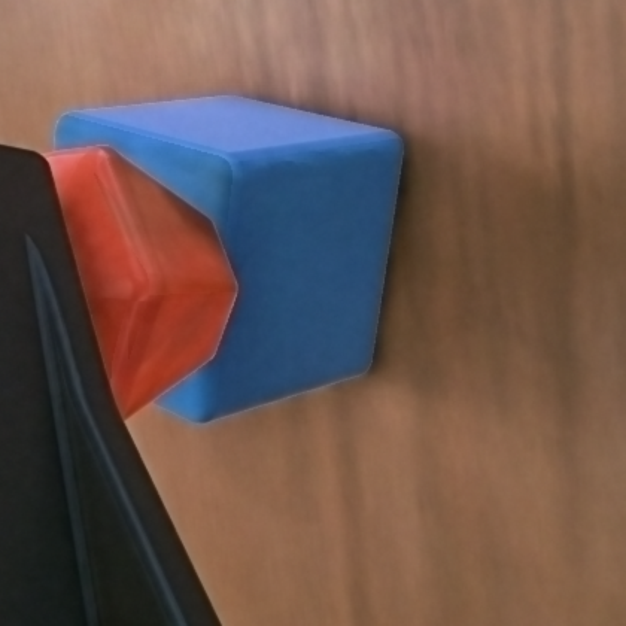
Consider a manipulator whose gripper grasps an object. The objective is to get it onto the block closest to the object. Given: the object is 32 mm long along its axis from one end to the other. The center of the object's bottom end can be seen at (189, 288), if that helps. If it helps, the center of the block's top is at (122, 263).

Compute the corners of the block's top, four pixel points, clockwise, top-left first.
(50, 106), (230, 159), (201, 433), (32, 349)

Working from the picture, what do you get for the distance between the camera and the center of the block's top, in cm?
15.8 cm

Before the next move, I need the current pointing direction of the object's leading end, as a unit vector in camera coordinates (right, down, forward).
[0.87, 0.04, 0.49]

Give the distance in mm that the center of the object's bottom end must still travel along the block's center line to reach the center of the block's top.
8.6 mm

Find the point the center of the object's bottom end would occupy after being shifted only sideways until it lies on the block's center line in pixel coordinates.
(65, 274)

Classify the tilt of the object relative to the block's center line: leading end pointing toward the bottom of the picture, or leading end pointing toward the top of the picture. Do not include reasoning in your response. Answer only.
down

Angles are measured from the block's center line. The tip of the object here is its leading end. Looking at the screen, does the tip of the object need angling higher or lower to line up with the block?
Higher

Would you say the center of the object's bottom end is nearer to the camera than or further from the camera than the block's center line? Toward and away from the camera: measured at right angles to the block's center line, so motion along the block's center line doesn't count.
nearer

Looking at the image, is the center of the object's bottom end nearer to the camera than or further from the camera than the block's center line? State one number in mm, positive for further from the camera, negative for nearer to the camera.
-18.1

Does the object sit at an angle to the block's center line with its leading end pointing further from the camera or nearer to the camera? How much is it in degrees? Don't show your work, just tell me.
nearer, 6.8°
